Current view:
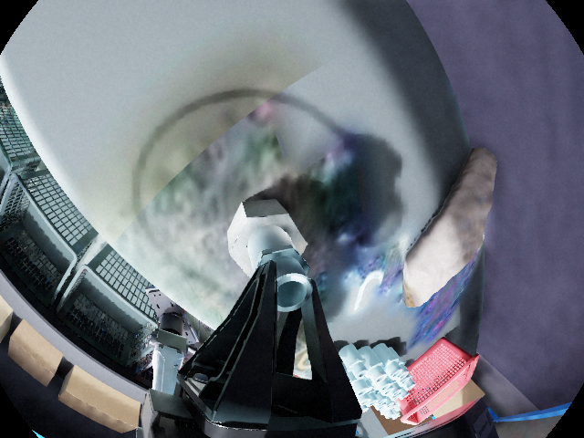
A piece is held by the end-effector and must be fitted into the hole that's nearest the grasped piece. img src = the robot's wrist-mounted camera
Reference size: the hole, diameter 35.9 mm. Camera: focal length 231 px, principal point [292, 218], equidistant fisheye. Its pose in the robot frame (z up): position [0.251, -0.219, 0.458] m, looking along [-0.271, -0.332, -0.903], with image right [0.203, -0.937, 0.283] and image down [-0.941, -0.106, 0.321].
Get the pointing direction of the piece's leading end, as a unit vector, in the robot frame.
[0.01, -0.01, -1.00]

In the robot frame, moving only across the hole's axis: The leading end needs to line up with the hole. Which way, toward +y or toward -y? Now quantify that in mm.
-y, 1.9 mm

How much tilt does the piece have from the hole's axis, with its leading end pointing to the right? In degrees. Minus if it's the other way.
1

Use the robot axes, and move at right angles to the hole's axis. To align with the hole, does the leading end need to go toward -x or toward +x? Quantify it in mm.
-x, 4.4 mm

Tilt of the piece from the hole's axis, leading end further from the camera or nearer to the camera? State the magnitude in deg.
0°

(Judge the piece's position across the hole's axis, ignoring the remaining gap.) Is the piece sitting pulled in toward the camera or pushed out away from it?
Pulled in toward the camera, 4.7 mm.

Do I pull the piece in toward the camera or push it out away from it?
Push it out away from the camera, 4.7 mm.

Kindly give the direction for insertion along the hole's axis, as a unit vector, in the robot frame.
[0.00, 0.00, -1.00]

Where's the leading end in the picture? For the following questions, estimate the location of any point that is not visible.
[268, 244]

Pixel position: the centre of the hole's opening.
[269, 249]

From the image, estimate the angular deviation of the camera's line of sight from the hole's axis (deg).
29°

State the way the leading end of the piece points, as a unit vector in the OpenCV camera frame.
[-0.27, -0.33, 0.90]

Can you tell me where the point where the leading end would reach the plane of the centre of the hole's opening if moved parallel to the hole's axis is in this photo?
[268, 243]

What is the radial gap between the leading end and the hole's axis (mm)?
4.8 mm
